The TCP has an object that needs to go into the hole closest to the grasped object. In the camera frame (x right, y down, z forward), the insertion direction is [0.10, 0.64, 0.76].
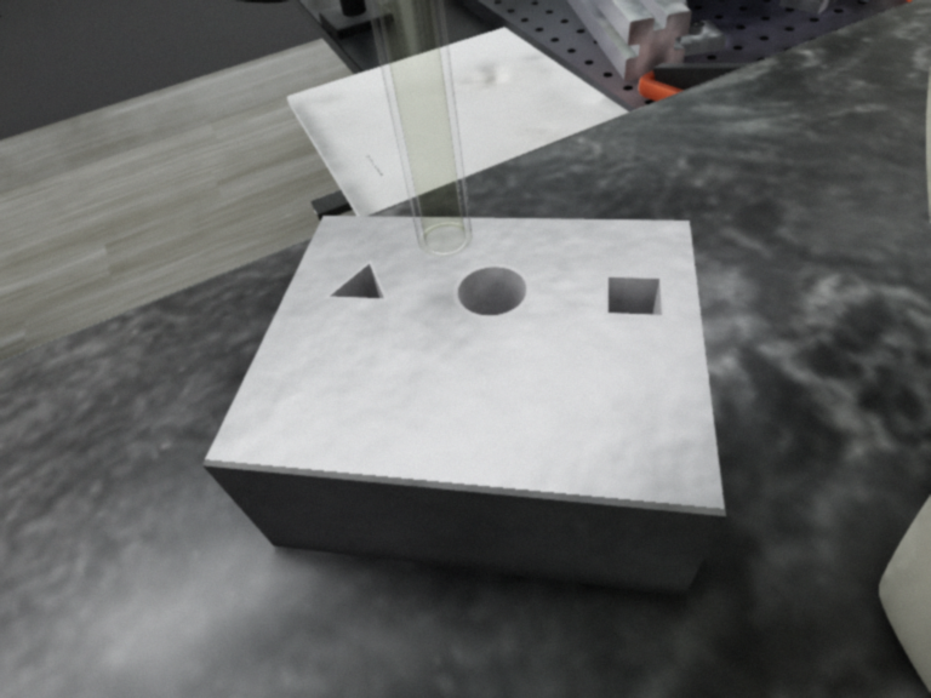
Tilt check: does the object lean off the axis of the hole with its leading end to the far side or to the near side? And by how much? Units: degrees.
0°
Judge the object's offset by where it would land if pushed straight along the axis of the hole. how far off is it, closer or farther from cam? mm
farther, 5.5 mm
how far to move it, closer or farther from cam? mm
closer, 5.5 mm
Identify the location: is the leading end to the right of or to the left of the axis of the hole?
Left
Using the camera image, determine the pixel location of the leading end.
x=445, y=240
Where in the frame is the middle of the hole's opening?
x=491, y=290
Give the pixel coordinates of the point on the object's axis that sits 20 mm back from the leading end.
x=429, y=146
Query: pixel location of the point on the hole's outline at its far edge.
x=488, y=267
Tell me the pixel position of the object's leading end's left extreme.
x=418, y=243
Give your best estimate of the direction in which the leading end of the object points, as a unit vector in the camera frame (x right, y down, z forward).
[0.11, 0.64, 0.76]
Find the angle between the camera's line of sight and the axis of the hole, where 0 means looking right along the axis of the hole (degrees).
46°
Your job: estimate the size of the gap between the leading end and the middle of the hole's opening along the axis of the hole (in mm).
9.7 mm
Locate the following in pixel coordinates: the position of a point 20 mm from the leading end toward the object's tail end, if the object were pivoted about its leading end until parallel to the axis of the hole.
x=429, y=146
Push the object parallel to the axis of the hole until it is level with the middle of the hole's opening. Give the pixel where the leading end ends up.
x=451, y=276
